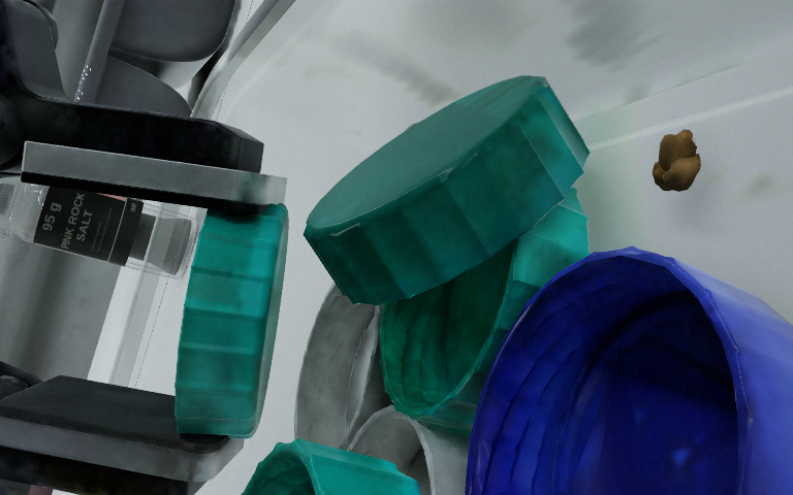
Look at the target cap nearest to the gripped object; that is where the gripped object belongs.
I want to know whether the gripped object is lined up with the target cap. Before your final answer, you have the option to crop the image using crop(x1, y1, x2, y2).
crop(0, 5, 490, 495)
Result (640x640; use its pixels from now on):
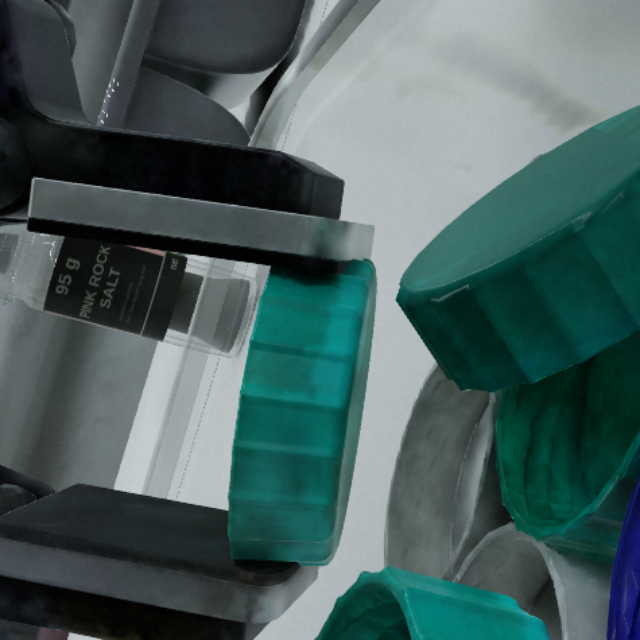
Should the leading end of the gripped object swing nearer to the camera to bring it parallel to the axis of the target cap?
no
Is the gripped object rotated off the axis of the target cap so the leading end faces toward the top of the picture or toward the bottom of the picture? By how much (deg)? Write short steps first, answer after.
Leading end at [357, 411]
10 mm back along its center line: [279, 401]
If it were straight, that would be at [282, 392]
The difference has a component of 8.8 px toward the bottom of the picture
At about 7.86 px/mm, that's 8.8 / 7.86 = 1.1 mm
Its tail end leans asin(1.1 / 10) = 6° that way, so its leading end points toward the top of the picture
Answer: up, 6°
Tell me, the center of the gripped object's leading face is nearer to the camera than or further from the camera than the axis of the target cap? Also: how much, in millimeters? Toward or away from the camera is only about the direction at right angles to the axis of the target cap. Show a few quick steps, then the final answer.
Leading end at [357, 411], target cap at [433, 468]
Gap along the axis ≈ 14.9 mm
Pushed straight on, it lands at [461, 437]
Its miss has a component of 19.7 px nearer to the camera
Scale that way ≈ 2.34 px/mm
Offset = 19.7 / 2.34 = 8.4 mm
Answer: nearer, 8.4 mm
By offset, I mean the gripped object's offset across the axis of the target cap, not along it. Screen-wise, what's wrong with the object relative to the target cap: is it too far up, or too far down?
It's too far up on the screen.
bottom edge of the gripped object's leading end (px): [334, 567]
